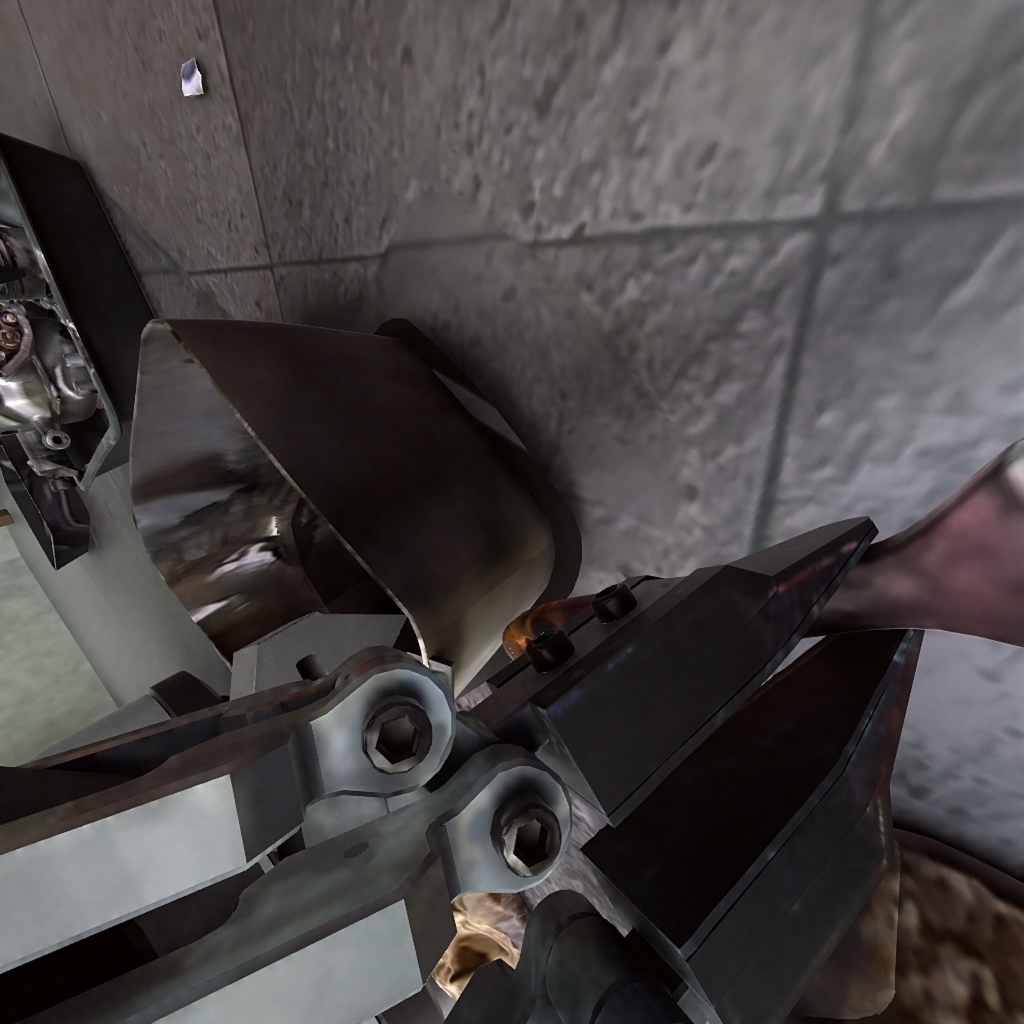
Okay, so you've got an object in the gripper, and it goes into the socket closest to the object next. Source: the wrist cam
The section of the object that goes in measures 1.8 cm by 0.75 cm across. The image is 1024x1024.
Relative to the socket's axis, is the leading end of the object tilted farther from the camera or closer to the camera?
Farther

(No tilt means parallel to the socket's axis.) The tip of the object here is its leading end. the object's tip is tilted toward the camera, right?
no
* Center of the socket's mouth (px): (315, 675)

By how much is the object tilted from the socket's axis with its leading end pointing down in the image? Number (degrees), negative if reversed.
0

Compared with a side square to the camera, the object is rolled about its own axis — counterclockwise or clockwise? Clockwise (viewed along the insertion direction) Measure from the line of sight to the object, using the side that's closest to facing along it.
Counterclockwise
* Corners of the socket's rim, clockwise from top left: (294, 663), (315, 650), (335, 687), (314, 701)

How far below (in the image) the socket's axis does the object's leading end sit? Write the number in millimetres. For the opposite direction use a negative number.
0
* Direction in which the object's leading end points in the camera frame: [-0.54, 0.30, 0.78]
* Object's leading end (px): (512, 644)
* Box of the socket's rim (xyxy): [294, 650, 335, 701]

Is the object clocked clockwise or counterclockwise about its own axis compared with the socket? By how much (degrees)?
Counterclockwise, 1 degree
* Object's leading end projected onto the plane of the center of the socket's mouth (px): (309, 676)

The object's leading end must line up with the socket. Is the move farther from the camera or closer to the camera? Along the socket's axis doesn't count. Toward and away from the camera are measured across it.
Farther
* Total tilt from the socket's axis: 7 degrees
